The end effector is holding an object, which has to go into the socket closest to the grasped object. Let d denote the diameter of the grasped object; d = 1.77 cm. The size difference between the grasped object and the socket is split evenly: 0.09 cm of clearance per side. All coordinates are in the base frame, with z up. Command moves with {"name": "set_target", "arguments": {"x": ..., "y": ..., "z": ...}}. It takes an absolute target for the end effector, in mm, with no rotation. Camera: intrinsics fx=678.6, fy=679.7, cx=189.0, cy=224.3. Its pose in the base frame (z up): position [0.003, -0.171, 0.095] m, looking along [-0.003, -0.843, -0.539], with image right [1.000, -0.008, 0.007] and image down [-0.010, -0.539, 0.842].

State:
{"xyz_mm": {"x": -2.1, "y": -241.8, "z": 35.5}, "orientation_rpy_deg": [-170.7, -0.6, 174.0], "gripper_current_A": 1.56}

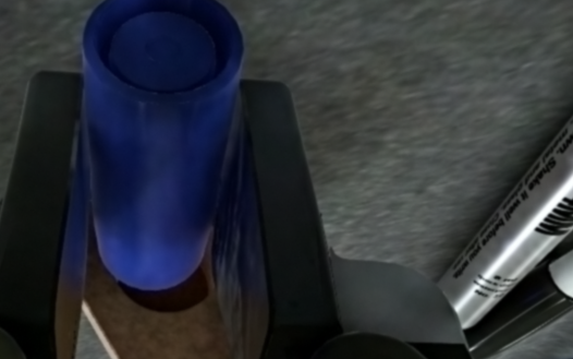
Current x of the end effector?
-2.1 mm
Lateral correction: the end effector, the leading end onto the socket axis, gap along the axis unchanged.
{"name": "set_target", "arguments": {"x": 0.7, "y": -242.0, "z": 35.5}}
